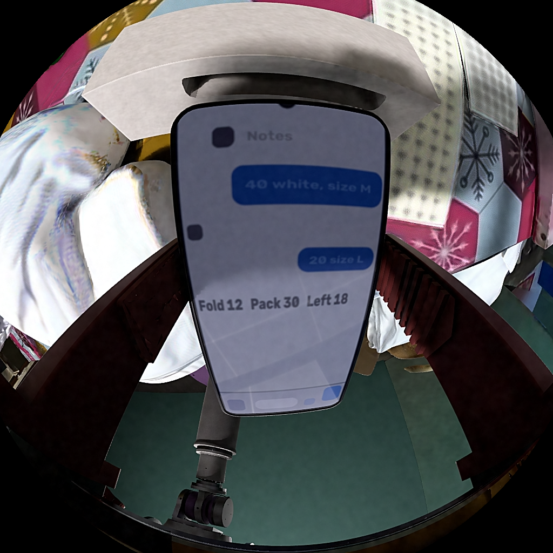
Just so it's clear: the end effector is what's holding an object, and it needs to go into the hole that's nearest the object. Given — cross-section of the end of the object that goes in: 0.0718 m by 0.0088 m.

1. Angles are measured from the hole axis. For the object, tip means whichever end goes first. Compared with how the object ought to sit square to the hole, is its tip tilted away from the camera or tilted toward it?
Toward it
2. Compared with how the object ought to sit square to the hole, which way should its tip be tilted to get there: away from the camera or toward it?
Away from the camera
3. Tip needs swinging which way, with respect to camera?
Away from the camera.
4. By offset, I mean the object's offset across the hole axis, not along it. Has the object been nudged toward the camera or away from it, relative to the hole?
Toward it
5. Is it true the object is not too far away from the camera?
Yes
